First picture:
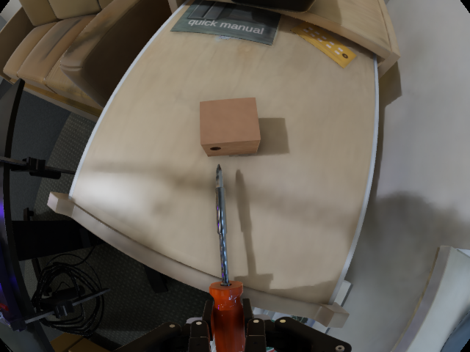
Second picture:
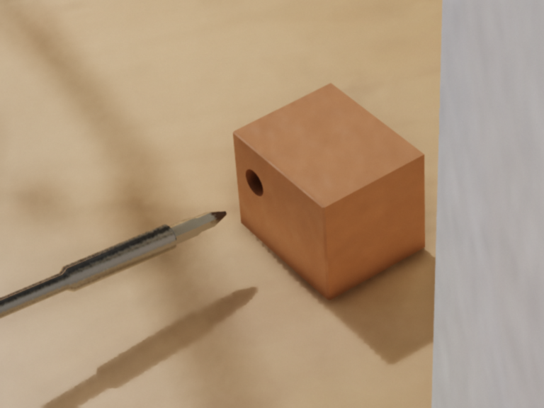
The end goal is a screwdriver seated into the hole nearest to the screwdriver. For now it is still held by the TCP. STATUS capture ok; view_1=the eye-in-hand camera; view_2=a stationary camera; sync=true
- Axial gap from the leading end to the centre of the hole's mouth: 13 mm
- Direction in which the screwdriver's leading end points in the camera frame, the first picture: [-0.06, -0.97, 0.25]
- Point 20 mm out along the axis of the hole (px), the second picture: (204, 208)
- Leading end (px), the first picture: (218, 164)
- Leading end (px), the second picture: (225, 212)
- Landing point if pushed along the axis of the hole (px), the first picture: (217, 149)
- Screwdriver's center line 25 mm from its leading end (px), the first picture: (220, 191)
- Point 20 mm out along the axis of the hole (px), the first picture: (216, 170)
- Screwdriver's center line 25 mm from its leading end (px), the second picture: (161, 239)

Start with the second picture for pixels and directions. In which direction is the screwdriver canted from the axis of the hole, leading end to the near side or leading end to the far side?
Far side

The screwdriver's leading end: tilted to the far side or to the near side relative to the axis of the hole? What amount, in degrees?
Far side, 4°
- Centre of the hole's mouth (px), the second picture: (254, 182)
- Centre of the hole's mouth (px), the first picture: (215, 148)
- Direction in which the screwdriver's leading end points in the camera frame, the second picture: [0.81, -0.35, 0.47]
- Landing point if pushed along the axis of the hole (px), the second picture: (258, 195)
